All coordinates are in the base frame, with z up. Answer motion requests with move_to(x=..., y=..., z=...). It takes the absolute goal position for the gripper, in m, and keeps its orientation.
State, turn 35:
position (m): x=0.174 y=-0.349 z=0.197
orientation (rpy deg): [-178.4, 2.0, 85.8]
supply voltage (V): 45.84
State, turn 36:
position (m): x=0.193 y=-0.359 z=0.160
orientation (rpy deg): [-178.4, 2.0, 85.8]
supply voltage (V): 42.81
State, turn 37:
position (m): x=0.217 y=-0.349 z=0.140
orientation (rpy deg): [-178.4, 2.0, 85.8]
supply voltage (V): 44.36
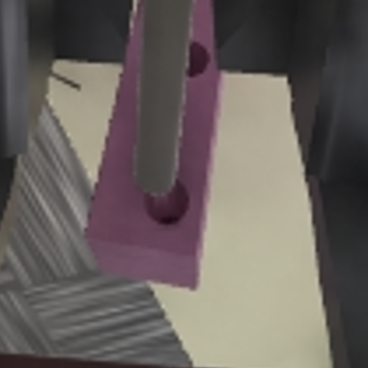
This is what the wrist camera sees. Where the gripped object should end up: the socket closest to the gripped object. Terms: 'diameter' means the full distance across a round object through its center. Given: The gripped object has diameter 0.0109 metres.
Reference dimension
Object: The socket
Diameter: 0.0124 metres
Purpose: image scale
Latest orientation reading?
[-178.4, 2.0, 85.8]

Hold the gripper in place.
move_to(x=0.217, y=-0.349, z=0.140)

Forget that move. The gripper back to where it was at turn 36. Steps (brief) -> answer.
Now at x=0.217 y=-0.349 z=0.140
Move by x=-0.024 y=-0.010 z=0.020
x: 0.217 - 0.024 = 0.193
y: -0.349 - 0.010 = -0.359
z: 0.140 + 0.020 = 0.160
So: move_to(x=0.193, y=-0.359, z=0.160)
